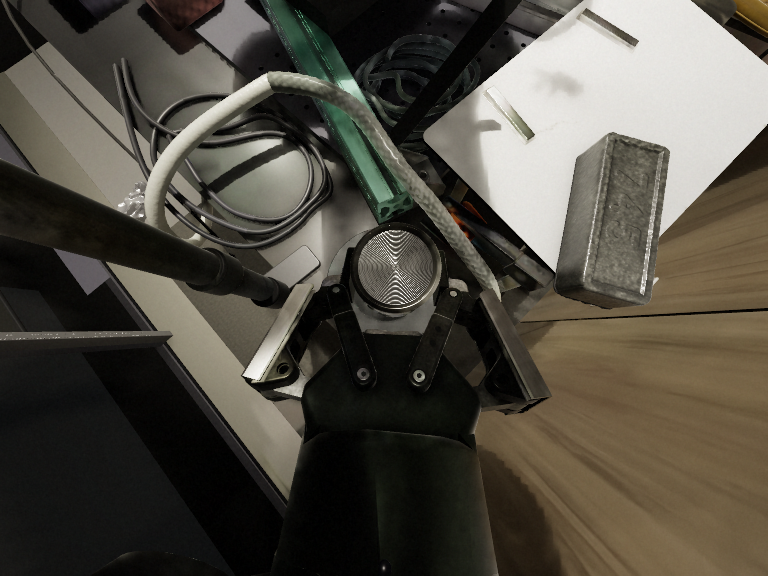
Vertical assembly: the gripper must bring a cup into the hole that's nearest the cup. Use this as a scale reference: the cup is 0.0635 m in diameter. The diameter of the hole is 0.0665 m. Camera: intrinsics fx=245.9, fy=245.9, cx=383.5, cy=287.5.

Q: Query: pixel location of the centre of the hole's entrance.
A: (385, 283)
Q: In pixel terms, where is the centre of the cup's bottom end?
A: (393, 280)
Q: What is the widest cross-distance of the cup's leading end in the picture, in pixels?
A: 72 px
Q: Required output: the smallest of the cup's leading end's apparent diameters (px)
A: 71 px
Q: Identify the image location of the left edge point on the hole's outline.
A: (349, 284)
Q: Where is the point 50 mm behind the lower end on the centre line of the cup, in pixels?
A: (394, 272)
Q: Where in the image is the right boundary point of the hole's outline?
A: (423, 283)
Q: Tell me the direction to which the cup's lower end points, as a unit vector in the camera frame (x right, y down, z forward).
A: [0.02, 0.09, 1.00]
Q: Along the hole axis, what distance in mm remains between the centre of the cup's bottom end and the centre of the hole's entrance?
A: Can't tell exactly from nearly end-on: roughly 0 to 11 mm. A side view would help.
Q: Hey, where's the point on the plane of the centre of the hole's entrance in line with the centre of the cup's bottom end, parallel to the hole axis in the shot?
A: (393, 281)
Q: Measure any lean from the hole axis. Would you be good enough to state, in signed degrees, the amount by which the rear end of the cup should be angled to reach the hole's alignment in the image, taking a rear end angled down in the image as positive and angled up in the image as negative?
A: -4.1°
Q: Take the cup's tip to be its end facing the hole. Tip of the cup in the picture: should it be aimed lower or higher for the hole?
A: lower
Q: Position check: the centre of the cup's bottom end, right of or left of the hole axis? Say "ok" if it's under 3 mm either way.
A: Right
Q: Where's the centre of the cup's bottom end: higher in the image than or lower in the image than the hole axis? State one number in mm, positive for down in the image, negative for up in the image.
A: -2
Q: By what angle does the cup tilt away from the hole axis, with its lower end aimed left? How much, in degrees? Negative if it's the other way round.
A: -0.7
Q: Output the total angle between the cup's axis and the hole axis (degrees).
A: 4.2 deg
